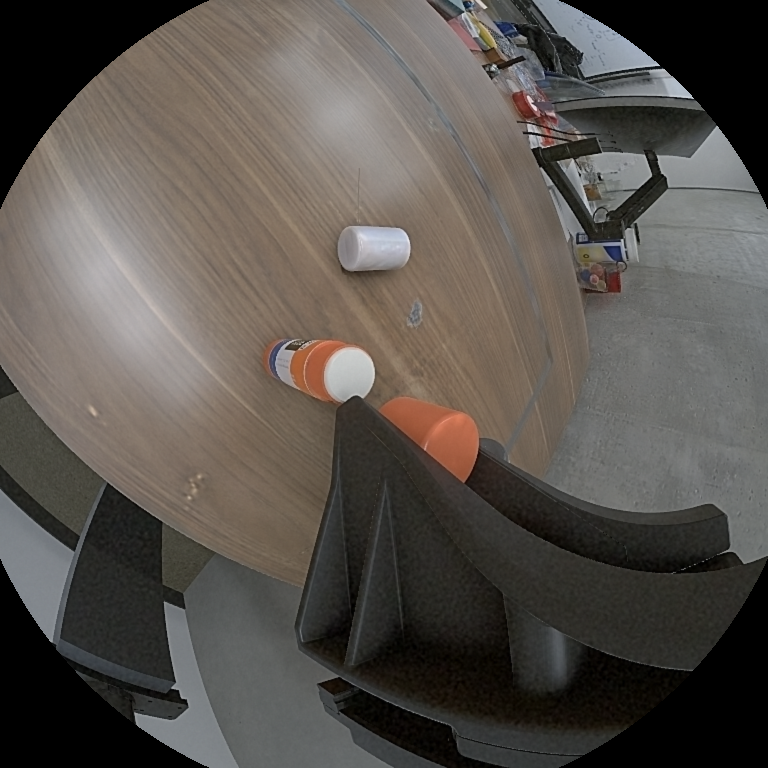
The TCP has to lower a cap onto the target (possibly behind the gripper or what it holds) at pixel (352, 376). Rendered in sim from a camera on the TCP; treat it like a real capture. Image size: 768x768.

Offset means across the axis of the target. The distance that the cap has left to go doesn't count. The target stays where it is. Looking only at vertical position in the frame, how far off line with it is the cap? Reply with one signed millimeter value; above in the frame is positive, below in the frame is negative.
-15.0 mm
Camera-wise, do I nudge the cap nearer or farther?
nearer
